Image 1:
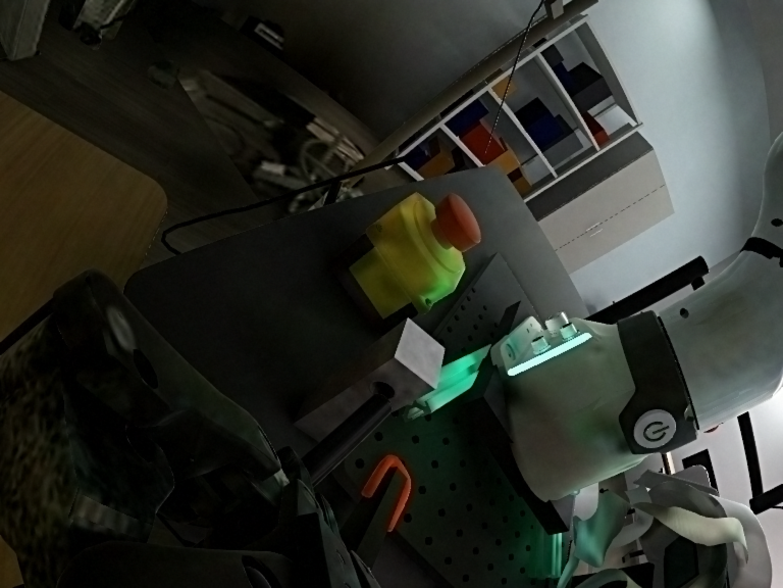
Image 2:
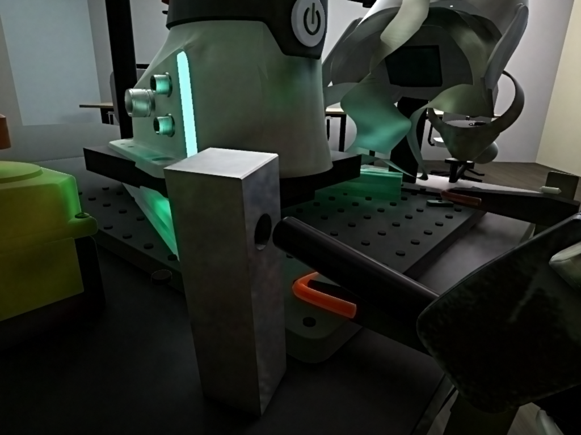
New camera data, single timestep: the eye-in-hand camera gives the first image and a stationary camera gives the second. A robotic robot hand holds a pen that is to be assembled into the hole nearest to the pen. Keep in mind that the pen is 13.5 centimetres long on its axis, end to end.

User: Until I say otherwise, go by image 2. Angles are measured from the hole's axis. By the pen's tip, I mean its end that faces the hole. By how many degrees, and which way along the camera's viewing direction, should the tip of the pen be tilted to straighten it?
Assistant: 15° toward the camera

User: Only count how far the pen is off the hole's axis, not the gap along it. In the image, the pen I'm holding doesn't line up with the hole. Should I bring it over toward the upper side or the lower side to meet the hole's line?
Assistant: lower

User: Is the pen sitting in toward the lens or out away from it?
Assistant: out

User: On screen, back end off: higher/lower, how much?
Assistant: Lower, 16°
